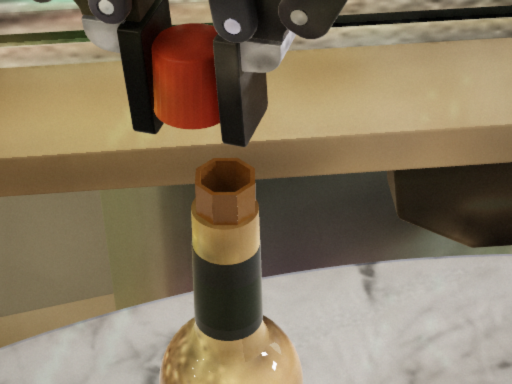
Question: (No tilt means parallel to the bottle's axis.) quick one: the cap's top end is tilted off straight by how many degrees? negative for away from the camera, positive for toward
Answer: -3°
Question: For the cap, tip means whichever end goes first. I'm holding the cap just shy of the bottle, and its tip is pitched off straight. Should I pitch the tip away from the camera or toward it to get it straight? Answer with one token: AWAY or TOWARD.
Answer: AWAY
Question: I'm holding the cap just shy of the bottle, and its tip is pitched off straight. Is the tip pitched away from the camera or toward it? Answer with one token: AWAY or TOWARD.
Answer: TOWARD
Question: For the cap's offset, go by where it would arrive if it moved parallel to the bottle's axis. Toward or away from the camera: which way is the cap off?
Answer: Away from the camera
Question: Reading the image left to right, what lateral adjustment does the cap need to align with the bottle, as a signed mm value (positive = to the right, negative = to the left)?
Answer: +8.4 mm
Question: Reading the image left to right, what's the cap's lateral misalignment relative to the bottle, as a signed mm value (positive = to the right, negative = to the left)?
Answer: -8.4 mm
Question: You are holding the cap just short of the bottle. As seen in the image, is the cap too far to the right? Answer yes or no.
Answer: No
